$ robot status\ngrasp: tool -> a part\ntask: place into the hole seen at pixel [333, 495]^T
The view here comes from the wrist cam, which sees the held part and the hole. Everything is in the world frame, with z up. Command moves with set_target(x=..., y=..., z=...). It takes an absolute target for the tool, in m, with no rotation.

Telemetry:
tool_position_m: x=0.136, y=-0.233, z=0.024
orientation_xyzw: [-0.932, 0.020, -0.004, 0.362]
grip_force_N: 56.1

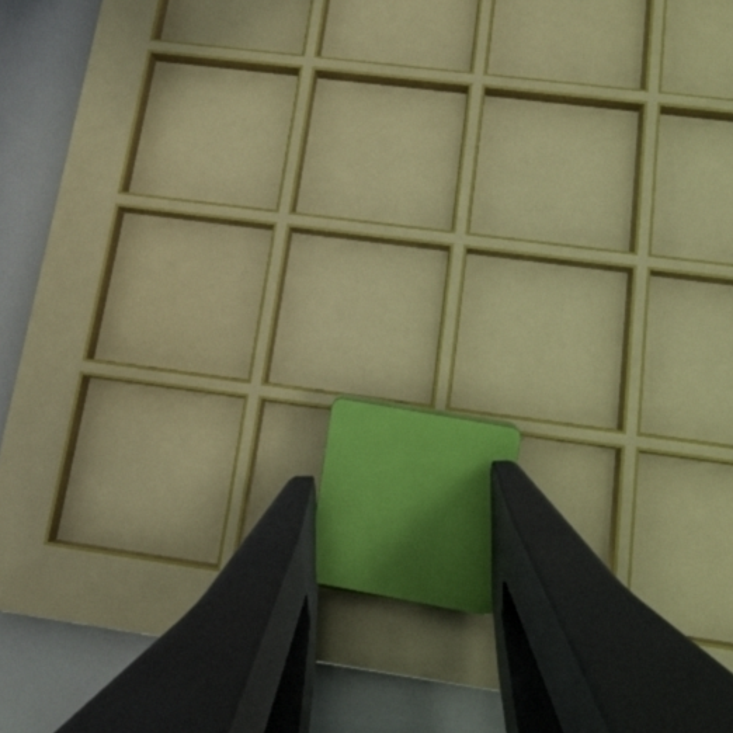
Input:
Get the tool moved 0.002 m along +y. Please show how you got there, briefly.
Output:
Now at x=0.136, y=-0.233, z=0.024
Move by x=0.000, y=0.002, z=0.000
x: 0.136 + 0.000 = 0.136
y: -0.233 + 0.002 = -0.231
z: 0.024 + 0.000 = 0.024
Final answer: set_target(x=0.136, y=-0.231, z=0.024)
